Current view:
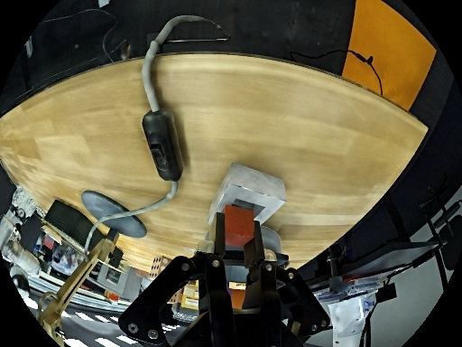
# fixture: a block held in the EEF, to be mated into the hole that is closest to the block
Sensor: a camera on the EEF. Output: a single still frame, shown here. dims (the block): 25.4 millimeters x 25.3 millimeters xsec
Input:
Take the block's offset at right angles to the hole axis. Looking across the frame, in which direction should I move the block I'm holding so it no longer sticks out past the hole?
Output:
To the right.
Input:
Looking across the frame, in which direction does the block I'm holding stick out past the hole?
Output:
To the left.
